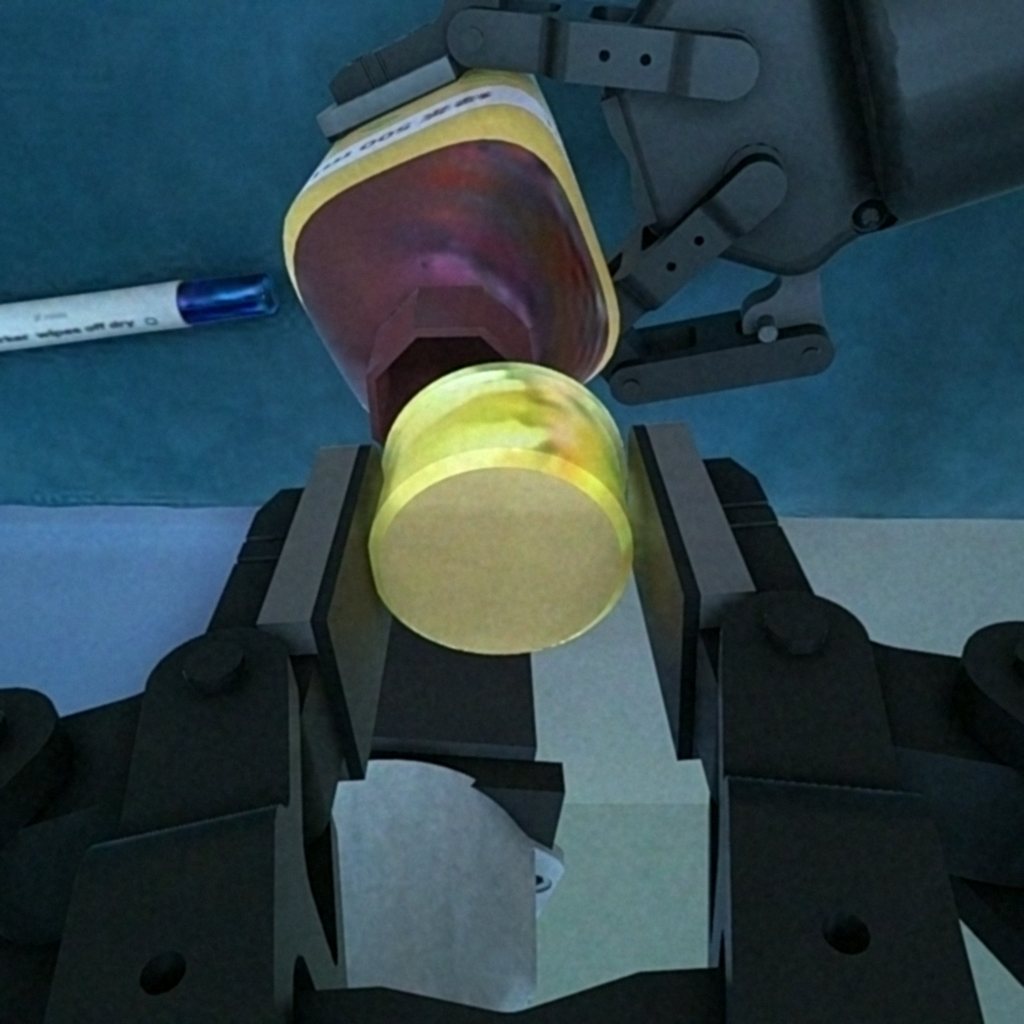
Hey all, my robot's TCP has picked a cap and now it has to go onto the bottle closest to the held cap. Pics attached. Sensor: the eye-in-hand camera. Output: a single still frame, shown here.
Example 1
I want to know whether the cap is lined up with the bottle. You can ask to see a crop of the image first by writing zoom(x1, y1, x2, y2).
zoom(280, 190, 700, 610)
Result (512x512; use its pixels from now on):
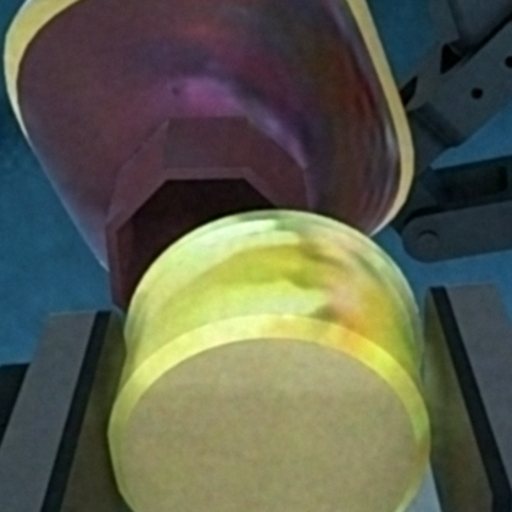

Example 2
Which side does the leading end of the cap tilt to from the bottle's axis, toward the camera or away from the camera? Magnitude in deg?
Toward, 0.9°

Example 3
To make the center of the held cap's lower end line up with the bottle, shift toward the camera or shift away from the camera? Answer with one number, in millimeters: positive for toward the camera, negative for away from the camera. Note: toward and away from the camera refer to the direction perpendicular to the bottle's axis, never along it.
0

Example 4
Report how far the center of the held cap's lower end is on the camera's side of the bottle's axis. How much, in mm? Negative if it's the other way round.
0

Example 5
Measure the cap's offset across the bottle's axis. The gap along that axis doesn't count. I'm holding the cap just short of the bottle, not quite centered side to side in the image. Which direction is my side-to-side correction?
Leftward.

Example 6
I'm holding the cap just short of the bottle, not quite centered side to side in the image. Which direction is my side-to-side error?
Rightward.

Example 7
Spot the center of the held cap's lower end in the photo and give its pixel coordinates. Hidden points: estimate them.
[273, 341]

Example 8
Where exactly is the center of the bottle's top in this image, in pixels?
[209, 264]

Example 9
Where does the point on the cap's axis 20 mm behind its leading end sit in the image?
[274, 444]

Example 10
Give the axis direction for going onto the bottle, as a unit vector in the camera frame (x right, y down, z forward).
[-0.03, -0.53, 0.85]

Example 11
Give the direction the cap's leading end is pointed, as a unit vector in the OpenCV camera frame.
[-0.01, -0.55, 0.84]

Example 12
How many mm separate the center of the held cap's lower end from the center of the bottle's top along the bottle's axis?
19 mm

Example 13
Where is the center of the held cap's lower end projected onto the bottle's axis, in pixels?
[205, 338]

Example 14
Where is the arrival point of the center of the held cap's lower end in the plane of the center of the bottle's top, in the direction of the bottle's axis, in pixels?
[270, 267]
